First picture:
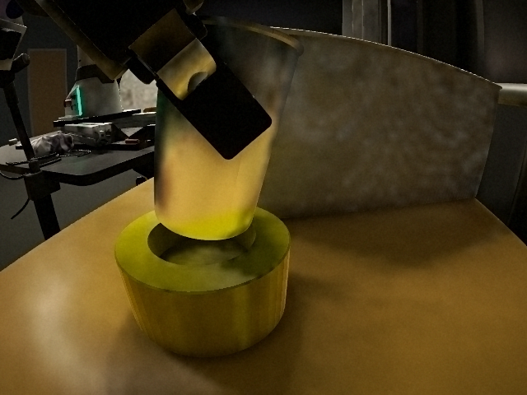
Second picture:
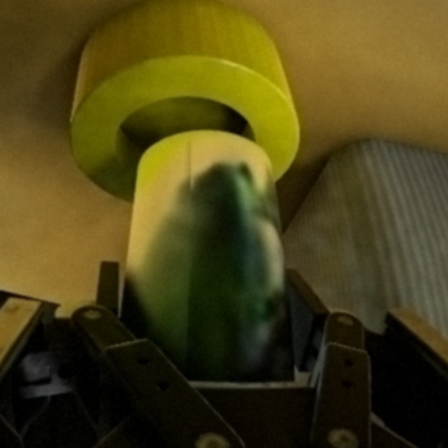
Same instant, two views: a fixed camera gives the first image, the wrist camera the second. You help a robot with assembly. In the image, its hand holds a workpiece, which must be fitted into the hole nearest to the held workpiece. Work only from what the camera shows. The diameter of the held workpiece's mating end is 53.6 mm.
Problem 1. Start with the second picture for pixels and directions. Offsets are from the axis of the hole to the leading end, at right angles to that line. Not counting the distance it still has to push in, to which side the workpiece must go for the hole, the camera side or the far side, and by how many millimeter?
To the camera side, 2.7 mm.
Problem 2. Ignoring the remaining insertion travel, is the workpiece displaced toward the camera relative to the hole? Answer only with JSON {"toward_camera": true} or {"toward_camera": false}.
{"toward_camera": false}
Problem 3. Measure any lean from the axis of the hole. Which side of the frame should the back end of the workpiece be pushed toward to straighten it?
Right
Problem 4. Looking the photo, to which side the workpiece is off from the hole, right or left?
Right
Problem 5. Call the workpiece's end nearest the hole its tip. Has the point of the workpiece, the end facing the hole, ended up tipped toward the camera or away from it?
Toward the camera
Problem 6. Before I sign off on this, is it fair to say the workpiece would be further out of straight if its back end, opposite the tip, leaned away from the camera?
Yes
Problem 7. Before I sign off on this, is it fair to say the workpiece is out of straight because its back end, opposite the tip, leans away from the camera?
Yes
